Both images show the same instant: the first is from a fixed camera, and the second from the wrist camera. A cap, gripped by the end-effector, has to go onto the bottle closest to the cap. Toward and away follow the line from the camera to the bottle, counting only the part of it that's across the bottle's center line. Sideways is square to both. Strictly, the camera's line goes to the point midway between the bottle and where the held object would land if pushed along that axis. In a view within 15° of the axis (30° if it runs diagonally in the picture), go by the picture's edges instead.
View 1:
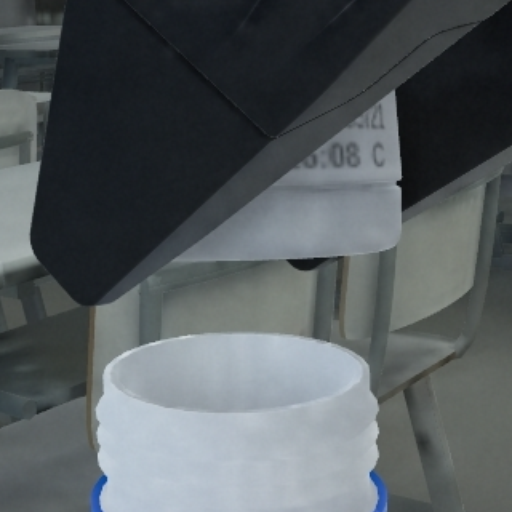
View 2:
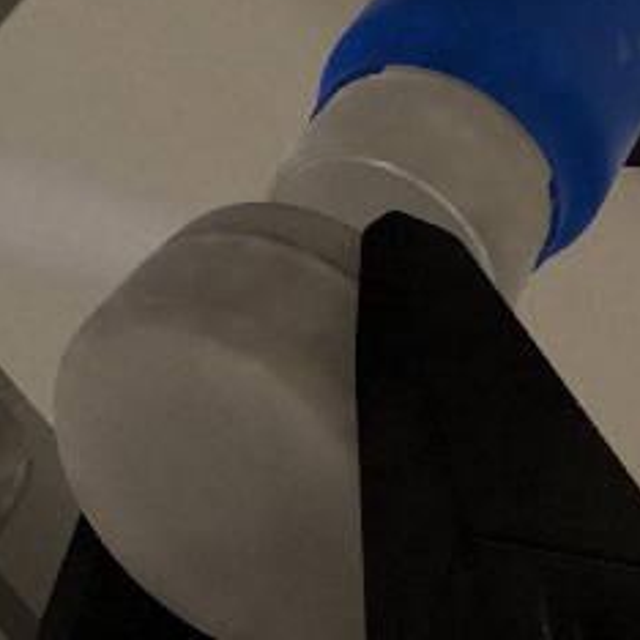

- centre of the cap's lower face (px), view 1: [226, 249]
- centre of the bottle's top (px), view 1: [235, 369]
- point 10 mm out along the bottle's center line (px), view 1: [234, 290]
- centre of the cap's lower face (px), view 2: [307, 362]
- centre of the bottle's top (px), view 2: [376, 259]
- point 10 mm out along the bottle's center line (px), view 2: [339, 315]
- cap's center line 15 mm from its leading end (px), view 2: [238, 455]
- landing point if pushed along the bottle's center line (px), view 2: [367, 270]
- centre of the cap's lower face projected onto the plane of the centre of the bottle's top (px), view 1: [228, 376]
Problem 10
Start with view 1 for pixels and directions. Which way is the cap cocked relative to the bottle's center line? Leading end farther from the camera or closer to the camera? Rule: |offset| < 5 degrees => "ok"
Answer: closer
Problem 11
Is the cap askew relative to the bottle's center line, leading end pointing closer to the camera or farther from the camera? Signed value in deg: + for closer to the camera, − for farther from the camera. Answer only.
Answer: 9.4
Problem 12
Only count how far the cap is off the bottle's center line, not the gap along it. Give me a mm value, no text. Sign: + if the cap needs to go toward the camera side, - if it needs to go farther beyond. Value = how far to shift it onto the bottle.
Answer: -2
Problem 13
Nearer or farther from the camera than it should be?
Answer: nearer
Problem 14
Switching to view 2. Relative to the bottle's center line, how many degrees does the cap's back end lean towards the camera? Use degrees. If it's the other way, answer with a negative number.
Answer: 9.1
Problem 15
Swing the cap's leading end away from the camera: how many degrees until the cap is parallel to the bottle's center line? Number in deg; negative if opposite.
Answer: -9.1
